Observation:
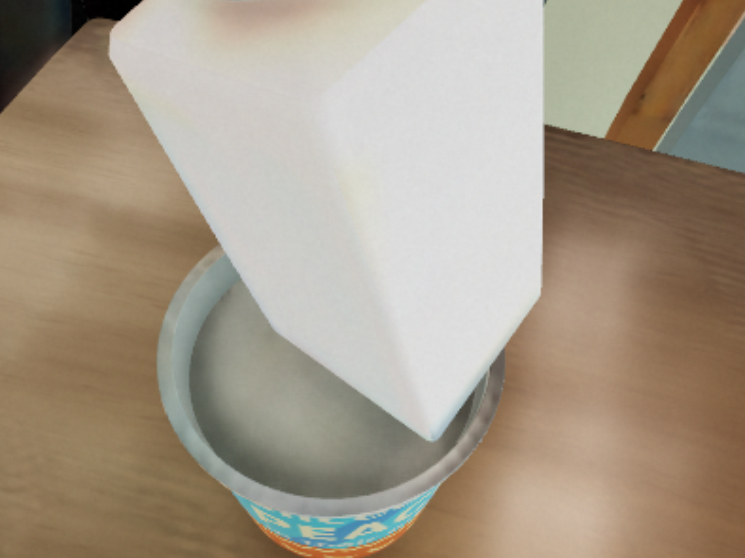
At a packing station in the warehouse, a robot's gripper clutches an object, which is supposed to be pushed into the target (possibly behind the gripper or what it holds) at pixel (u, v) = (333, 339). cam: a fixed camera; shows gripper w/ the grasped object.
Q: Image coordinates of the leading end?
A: (404, 313)

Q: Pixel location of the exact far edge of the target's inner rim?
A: (349, 219)

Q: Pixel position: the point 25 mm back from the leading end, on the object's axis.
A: (379, 221)

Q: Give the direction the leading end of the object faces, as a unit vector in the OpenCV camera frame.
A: [0.21, 0.43, 0.88]

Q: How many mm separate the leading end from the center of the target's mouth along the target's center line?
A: 10 mm

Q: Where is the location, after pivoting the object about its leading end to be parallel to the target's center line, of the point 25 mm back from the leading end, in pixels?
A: (424, 215)

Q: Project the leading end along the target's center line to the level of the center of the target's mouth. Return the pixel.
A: (398, 340)

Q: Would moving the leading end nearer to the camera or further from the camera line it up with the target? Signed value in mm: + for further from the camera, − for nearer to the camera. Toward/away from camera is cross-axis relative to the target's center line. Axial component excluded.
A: -1

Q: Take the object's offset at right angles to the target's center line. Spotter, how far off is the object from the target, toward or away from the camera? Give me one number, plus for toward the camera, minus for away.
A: -1 mm

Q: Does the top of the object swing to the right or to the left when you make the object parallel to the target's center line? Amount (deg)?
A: 14° right

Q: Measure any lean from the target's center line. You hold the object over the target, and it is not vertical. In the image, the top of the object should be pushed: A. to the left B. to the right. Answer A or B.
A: B

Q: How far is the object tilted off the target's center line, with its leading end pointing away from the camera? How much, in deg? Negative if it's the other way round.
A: 2

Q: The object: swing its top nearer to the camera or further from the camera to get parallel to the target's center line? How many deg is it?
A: 2° further

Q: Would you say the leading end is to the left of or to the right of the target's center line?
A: Right

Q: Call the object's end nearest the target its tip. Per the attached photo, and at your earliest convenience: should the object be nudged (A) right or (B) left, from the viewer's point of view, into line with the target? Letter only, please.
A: B
